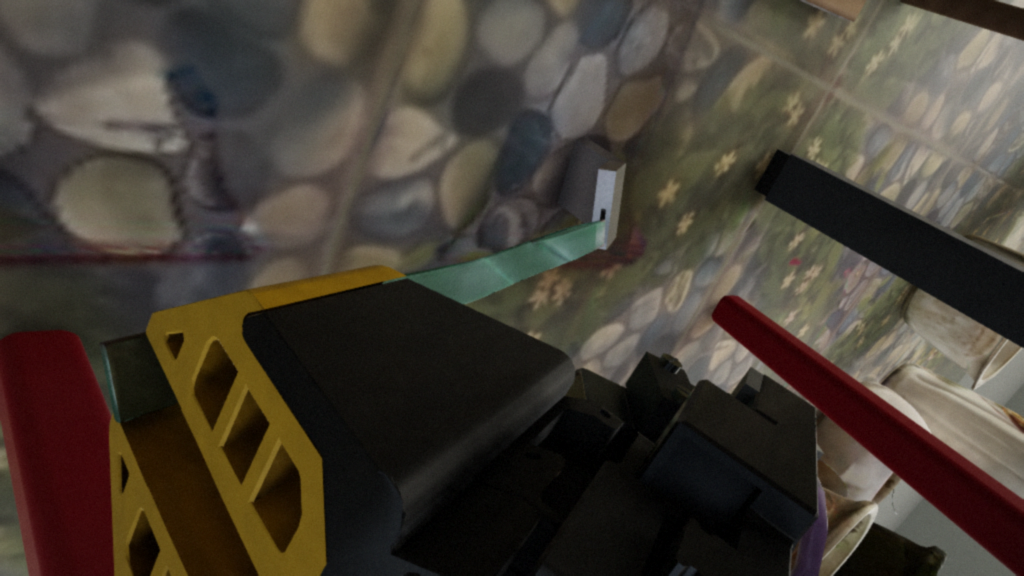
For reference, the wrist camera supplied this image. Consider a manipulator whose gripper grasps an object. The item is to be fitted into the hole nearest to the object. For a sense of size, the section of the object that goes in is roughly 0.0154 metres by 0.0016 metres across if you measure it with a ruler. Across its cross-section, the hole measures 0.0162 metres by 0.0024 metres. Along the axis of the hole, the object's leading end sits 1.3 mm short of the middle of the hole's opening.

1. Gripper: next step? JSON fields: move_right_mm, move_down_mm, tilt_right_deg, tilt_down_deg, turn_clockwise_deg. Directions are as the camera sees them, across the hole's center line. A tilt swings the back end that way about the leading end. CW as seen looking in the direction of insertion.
{"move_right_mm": -1.6, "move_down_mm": -4.0, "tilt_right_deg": 5, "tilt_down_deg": 8, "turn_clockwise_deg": 6}
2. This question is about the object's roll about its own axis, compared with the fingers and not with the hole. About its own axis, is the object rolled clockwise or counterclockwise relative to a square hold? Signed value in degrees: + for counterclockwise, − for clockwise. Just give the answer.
27
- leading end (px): (603, 232)
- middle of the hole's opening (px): (601, 225)
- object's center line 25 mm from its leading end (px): (590, 237)
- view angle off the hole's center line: 17°
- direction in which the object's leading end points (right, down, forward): [0.40, -0.16, 0.90]
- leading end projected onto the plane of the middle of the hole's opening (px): (604, 232)
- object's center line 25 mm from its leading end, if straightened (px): (593, 244)
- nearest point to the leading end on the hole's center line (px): (601, 225)
